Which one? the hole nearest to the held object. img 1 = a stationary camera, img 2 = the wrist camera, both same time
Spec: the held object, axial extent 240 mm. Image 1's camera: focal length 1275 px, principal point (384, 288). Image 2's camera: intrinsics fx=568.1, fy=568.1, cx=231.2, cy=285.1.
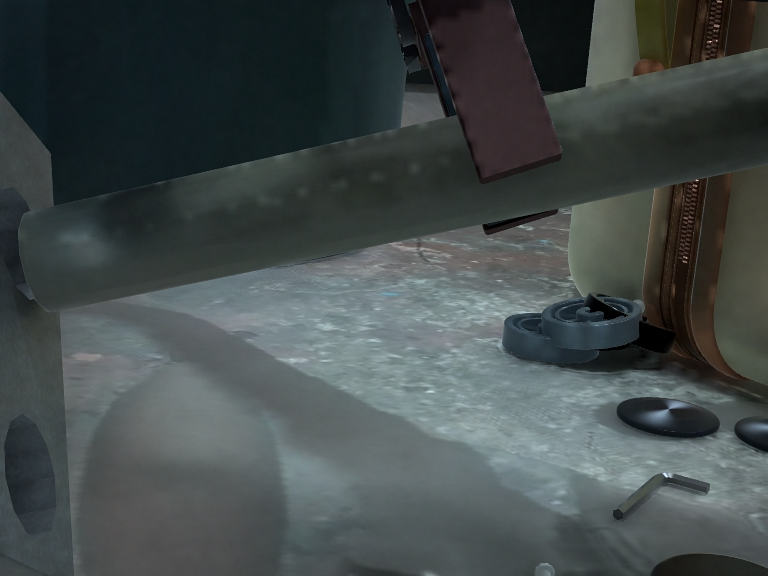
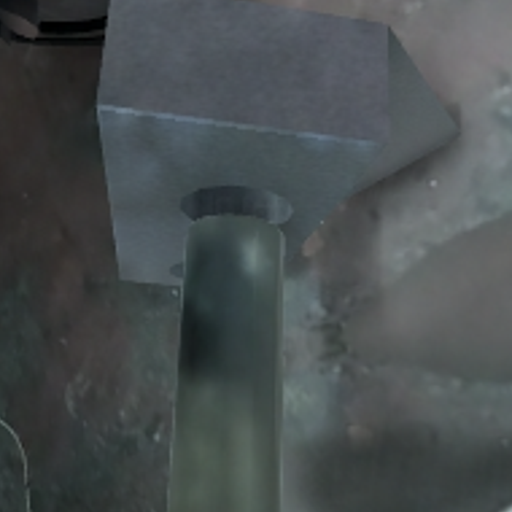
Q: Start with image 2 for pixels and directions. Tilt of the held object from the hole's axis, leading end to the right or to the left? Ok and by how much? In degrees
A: 0 degrees
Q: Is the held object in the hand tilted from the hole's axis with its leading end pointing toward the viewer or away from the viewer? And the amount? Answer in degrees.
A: 0 degrees
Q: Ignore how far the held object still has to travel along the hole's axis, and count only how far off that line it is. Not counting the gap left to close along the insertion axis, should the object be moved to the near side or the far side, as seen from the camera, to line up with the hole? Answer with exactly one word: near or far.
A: near
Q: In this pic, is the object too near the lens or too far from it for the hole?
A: Too far
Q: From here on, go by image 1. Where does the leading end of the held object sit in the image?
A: (36, 262)
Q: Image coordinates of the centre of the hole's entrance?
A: (21, 242)
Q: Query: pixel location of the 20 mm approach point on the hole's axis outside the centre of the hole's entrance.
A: (93, 227)
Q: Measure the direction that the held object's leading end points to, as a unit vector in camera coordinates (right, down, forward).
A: [-0.98, 0.21, 0.08]
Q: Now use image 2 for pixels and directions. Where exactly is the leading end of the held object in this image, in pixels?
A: (235, 230)
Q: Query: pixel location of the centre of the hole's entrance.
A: (236, 210)
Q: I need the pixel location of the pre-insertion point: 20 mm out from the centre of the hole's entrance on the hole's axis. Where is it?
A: (232, 280)
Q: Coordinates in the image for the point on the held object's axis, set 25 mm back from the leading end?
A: (229, 316)
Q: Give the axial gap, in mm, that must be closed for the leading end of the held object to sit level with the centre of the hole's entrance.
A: 3.5 mm
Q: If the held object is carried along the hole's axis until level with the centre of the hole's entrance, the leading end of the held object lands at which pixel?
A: (235, 218)
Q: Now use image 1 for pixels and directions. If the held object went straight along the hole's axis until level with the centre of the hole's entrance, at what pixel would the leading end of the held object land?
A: (23, 265)
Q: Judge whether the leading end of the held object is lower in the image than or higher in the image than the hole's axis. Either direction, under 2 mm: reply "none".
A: Lower
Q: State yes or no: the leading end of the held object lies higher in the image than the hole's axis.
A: No
